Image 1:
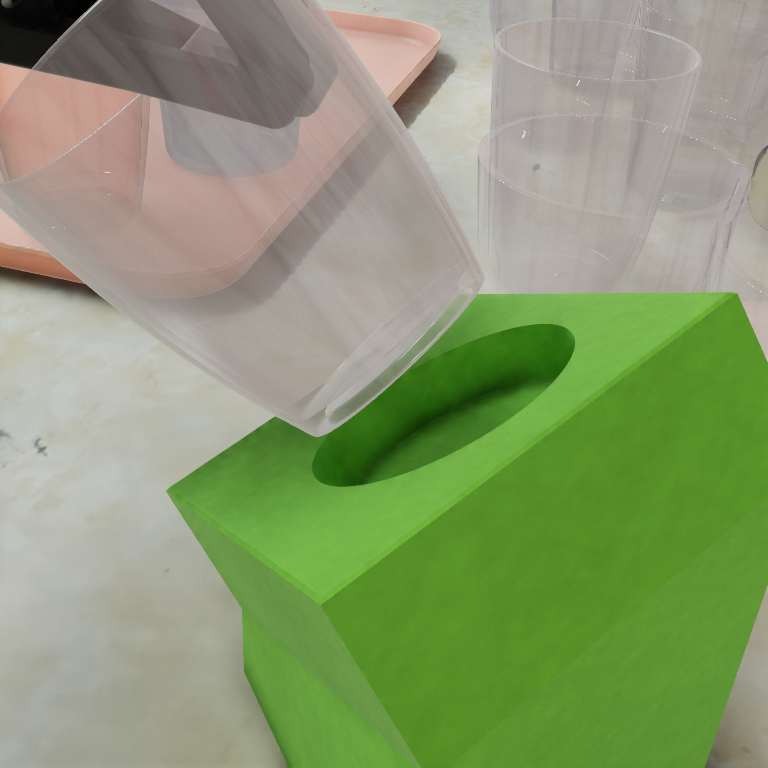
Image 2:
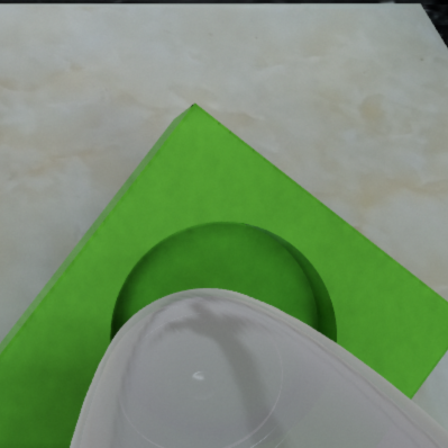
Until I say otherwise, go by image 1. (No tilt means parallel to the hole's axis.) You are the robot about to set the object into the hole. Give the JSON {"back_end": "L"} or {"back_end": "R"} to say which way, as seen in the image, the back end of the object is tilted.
{"back_end": "L"}

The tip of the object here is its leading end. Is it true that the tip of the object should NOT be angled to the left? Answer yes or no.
no

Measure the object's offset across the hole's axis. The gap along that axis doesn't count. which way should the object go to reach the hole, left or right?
right

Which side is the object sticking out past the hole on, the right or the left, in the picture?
left

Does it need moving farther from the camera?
No.

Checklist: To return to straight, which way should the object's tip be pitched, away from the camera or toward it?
The tip should be pitched 7.8° away from the camera.

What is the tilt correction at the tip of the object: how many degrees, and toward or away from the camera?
7.8° away from the camera

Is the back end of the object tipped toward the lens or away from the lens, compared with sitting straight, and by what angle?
Away from the lens, 7.8°
